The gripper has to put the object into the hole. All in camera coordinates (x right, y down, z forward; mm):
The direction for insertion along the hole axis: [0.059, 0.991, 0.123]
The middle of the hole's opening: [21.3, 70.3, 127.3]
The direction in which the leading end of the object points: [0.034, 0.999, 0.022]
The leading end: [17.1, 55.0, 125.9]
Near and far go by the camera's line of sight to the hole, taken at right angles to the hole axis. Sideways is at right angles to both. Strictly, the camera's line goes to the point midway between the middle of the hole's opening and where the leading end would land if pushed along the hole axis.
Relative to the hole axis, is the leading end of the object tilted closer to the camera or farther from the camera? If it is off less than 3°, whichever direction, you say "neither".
Closer
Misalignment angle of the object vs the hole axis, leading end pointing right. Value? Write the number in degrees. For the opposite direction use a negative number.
-1
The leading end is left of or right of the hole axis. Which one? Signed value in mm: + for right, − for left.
-3.3
